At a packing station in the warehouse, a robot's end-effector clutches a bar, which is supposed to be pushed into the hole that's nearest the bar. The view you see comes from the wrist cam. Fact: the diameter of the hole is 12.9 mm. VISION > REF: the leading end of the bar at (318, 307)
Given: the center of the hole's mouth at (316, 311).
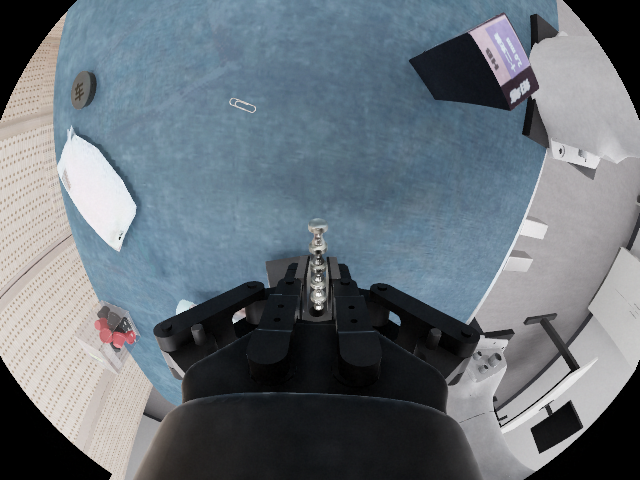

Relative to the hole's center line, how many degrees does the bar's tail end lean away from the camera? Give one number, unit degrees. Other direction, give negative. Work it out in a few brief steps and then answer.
Leading end at (318, 307)
50 mm back along its center line: (318, 260)
If it were straight, that would be at (318, 255)
The difference has a component of 4.3 px towards the camera
At about 0.81 px/mm, that's 4.3 / 0.81 = 5.3 mm
Its tail end leans asin(5.3 / 50) = 6° that way, so its leading end points away from the camera
Answer: -6
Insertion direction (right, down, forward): [0.01, 0.88, 0.48]
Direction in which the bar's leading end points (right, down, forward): [0.00, 0.82, 0.57]
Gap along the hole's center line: 2.7 mm
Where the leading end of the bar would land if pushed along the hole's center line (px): (318, 309)
